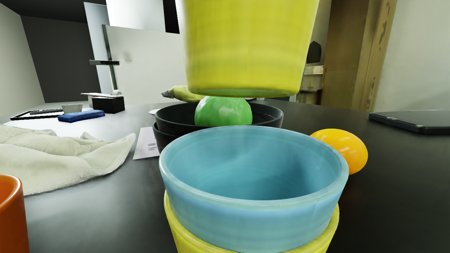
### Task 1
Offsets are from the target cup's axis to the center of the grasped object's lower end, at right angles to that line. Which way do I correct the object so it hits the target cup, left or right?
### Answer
right
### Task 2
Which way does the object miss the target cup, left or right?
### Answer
left
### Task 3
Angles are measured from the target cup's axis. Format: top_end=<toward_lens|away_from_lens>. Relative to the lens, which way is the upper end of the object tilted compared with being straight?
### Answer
top_end=away_from_lens
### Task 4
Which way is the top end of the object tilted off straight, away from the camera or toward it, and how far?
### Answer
Away from the camera, 9 degrees
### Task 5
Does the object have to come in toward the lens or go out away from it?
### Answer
in
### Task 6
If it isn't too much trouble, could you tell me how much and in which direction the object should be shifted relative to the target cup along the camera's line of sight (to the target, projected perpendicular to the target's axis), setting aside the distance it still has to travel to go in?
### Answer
15 mm toward the camera
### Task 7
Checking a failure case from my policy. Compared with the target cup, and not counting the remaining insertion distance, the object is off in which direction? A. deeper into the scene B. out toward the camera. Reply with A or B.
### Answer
A
